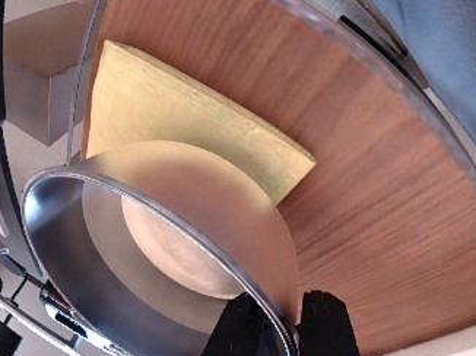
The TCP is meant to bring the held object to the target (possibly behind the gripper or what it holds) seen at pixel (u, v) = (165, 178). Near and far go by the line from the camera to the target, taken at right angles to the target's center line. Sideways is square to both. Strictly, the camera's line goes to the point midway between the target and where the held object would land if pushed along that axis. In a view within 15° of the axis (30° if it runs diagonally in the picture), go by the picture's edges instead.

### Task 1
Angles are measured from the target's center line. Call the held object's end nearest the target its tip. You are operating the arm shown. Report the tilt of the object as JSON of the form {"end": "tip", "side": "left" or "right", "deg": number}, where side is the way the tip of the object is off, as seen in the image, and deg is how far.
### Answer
{"end": "tip", "side": "right", "deg": 7}
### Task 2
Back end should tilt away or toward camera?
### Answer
away
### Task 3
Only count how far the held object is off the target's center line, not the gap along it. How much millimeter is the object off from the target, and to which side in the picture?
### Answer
26.5 mm to the right
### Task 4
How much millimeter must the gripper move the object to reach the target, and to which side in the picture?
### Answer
26.5 mm to the left
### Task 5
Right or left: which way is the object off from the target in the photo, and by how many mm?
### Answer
Right, 26.5 mm
